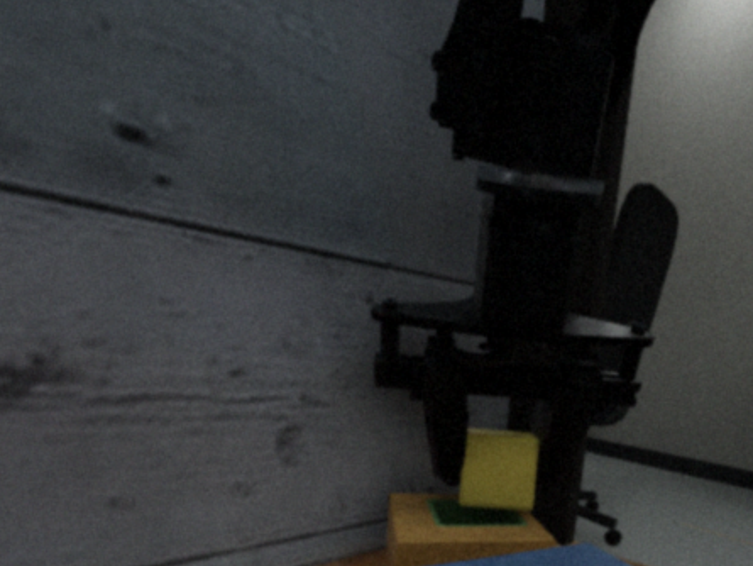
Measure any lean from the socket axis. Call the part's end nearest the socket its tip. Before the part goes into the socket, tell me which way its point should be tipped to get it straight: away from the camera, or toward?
Away

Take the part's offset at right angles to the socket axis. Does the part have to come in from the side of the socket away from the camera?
Yes

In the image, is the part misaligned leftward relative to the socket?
No

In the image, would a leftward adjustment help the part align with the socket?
Yes
